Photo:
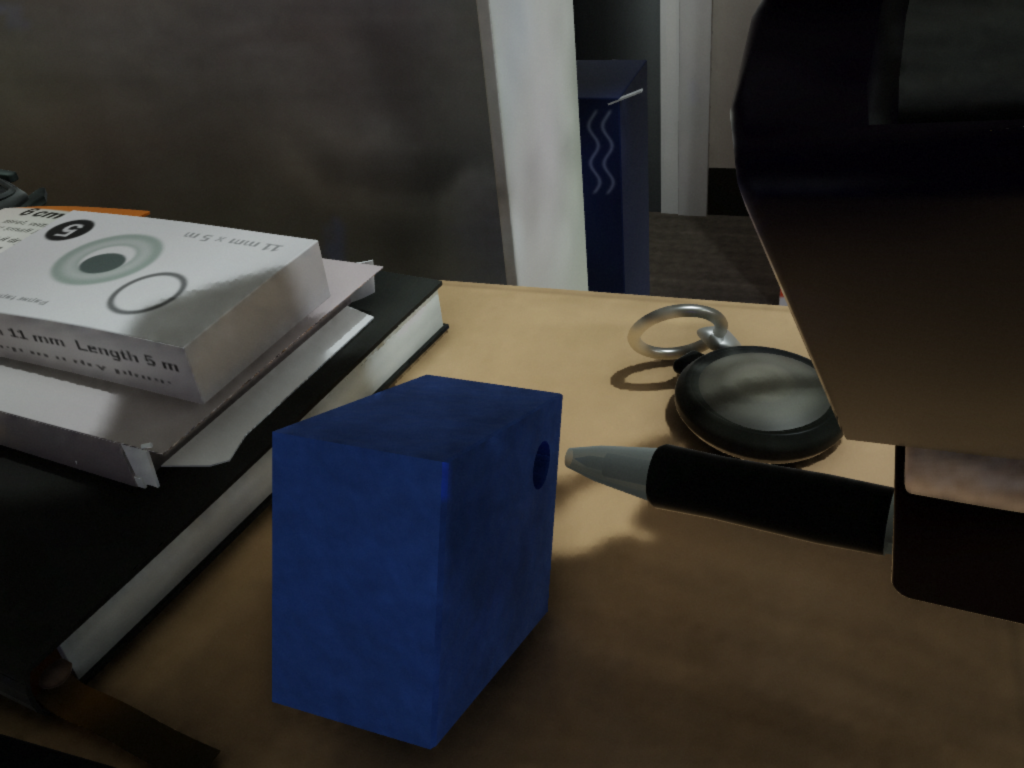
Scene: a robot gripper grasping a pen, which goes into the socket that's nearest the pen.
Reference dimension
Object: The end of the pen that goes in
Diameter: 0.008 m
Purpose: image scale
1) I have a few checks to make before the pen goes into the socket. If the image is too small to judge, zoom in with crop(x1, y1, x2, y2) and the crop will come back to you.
crop(450, 330, 730, 610)
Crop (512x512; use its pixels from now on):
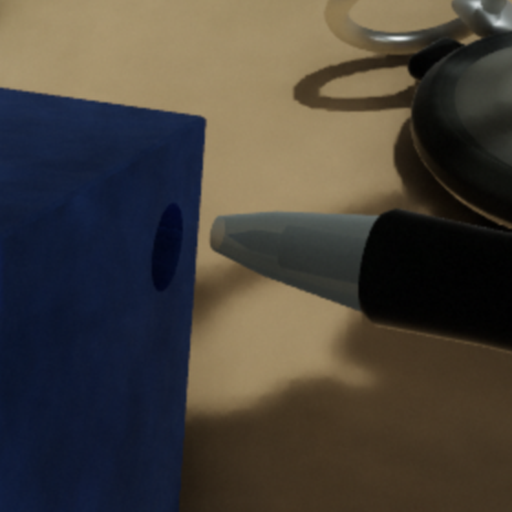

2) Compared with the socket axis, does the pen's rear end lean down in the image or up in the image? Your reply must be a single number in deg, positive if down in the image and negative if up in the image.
+2

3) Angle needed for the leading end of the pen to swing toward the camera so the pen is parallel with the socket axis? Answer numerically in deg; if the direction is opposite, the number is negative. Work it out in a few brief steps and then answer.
If it were straight, the pen would be seen about 74° from end-on
It's seen about 66° from end-on
Its rear end leans 74 - 66 = 8° toward the camera, so its leading end points away from the camera
Answer: +8

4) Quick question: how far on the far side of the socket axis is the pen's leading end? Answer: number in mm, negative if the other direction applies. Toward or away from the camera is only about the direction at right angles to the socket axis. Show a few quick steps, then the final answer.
Leading end at x=217, y=233, socket at x=167, y=247
Gap along the axis ≈ 2.5 mm
Pushed straight in, it lands at x=193, y=229
Its miss has a component of 22.8 px away from the camera
Scale that way ≈ 3.05 px/mm
Offset = 22.8 / 3.05 = 7.5 mm
Answer: +7.5
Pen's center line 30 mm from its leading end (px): x=511, y=291
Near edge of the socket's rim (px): x=153, y=245
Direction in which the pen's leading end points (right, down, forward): [-0.87, -0.14, 0.47]
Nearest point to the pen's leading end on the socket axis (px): x=192, y=251
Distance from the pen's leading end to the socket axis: 7.8 mm
